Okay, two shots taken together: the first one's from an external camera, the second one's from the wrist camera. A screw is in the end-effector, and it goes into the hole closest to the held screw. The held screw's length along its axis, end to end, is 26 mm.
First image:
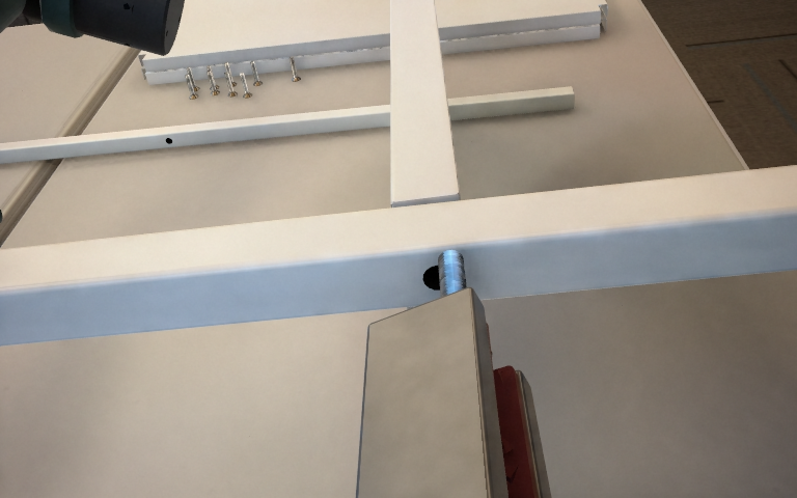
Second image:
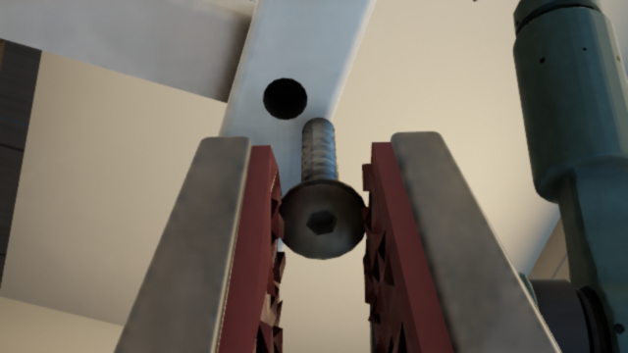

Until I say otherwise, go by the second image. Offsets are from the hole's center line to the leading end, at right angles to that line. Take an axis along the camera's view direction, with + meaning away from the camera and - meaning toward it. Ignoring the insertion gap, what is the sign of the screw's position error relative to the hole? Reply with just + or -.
+
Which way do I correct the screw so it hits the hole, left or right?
left
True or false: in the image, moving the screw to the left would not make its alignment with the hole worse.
True
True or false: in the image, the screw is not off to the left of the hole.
True
